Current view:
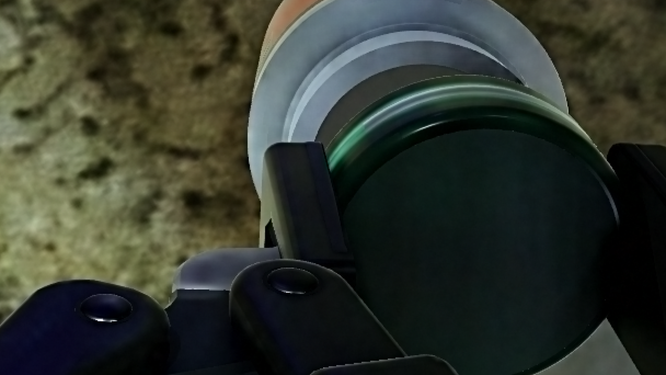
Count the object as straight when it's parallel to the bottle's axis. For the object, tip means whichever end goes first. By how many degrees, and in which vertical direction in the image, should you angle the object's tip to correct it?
10° down
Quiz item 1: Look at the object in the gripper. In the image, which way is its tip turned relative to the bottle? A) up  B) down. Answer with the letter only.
A
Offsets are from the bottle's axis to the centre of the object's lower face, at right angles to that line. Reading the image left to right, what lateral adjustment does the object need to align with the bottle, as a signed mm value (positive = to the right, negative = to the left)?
-3.5 mm
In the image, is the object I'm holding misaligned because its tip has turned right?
No
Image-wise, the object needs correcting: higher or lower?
Higher
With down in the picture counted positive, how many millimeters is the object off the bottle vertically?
3.0 mm
